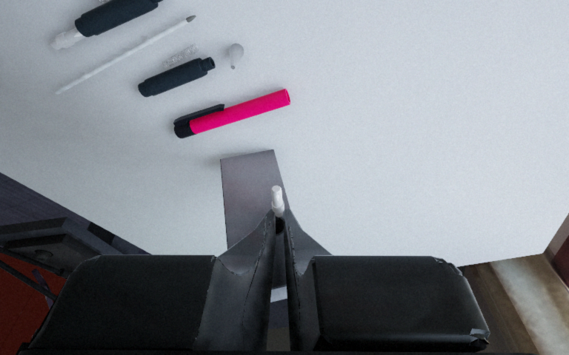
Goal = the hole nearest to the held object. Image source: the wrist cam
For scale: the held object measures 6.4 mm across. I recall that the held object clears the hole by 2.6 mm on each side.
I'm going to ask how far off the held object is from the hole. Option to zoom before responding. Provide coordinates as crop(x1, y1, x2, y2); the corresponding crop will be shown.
crop(230, 170, 330, 270)
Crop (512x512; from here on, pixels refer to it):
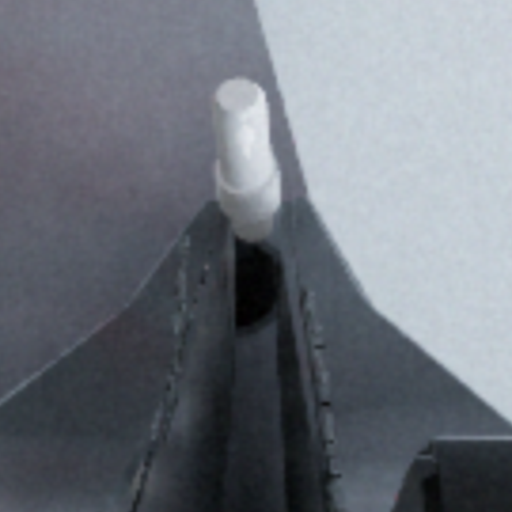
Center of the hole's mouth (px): x=231, y=284
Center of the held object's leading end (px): x=252, y=224
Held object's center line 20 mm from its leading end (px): x=239, y=107
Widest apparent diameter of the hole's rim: 101 px
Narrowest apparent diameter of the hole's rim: 86 px
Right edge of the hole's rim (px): x=281, y=276
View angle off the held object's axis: 33°
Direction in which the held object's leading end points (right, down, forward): [0.05, 0.65, 0.76]
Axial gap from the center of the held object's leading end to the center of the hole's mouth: 15.7 mm
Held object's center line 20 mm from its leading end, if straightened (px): x=238, y=106
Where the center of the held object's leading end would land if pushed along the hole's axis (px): x=261, y=300

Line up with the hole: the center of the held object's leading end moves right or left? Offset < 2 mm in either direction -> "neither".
Left

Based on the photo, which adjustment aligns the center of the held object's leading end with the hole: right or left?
Left

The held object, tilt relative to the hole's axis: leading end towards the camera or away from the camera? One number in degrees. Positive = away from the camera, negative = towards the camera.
0

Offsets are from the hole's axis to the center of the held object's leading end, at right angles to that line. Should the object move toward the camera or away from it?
away

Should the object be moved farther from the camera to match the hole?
Yes
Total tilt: 0°
